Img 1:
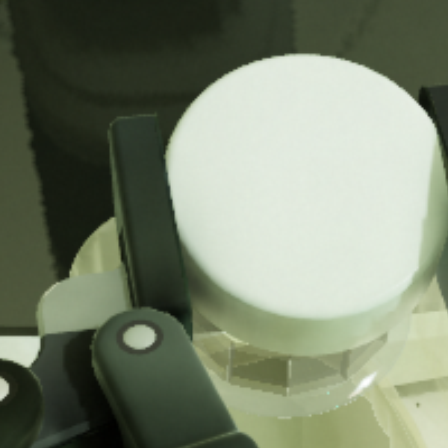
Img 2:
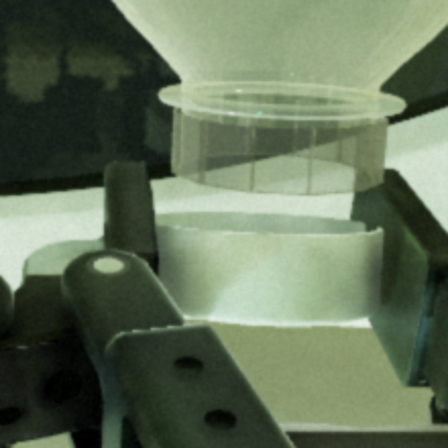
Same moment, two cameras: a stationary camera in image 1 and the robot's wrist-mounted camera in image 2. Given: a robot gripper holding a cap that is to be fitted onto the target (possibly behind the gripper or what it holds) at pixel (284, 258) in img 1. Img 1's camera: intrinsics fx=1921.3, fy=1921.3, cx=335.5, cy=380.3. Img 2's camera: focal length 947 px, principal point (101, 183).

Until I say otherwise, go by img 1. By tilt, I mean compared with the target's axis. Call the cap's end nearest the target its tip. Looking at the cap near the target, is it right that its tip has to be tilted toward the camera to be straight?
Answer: Yes
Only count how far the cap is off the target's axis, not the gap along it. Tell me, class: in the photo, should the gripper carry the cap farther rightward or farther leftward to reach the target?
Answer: It should carry it farther leftward.
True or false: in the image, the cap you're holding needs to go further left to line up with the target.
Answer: True
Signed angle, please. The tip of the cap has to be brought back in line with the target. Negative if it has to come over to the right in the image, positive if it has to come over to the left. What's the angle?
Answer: -3°
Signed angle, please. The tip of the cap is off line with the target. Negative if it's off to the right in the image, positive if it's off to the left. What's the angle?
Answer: 3°
